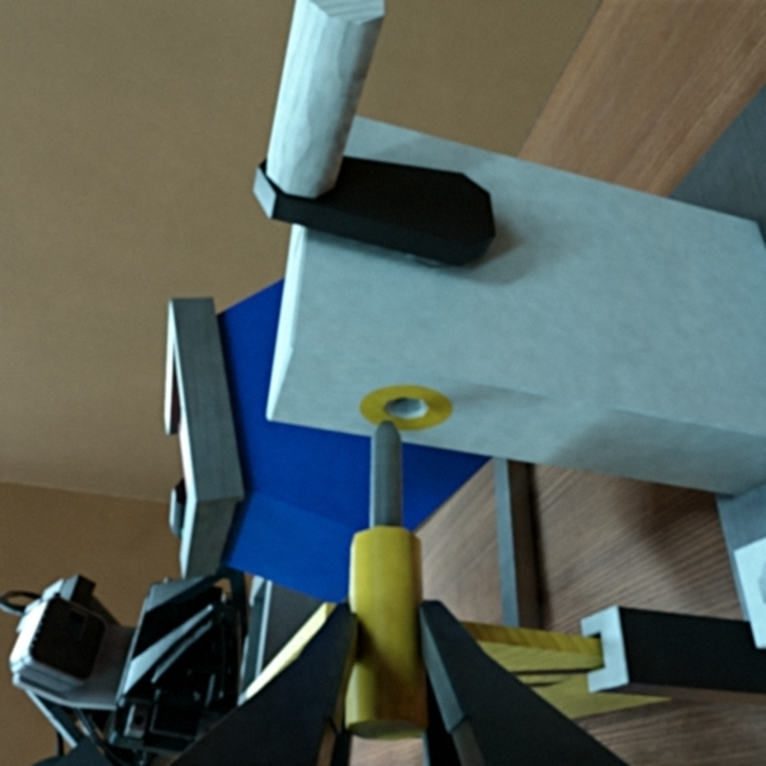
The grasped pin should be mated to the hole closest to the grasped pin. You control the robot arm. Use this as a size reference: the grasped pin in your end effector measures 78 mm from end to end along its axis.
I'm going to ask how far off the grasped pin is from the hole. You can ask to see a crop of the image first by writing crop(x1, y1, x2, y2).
crop(300, 350, 480, 530)
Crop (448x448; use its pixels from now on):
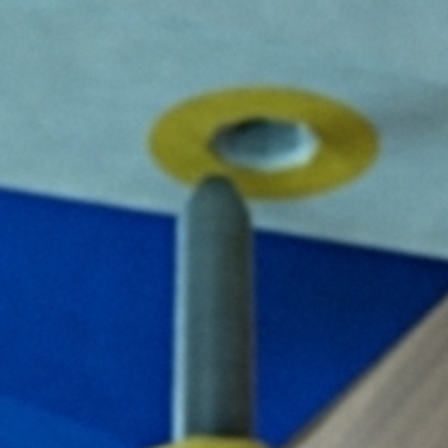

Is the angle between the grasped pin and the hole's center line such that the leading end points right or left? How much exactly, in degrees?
left, 1 deg

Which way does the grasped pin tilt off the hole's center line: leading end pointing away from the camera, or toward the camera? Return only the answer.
away

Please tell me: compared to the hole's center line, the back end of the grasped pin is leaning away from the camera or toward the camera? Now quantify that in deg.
toward, 9 deg

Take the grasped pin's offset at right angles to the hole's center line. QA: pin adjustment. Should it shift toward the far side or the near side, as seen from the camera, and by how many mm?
Near side, 1.7 mm

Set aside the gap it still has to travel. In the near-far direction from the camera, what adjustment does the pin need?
Move it nearer the camera.
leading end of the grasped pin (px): (215, 183)
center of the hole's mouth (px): (263, 146)
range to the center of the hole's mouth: 19.0 cm
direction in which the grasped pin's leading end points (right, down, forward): [0.01, -0.75, 0.66]
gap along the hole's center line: 3.8 mm
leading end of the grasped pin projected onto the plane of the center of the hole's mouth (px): (216, 153)
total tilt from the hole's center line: 9 deg
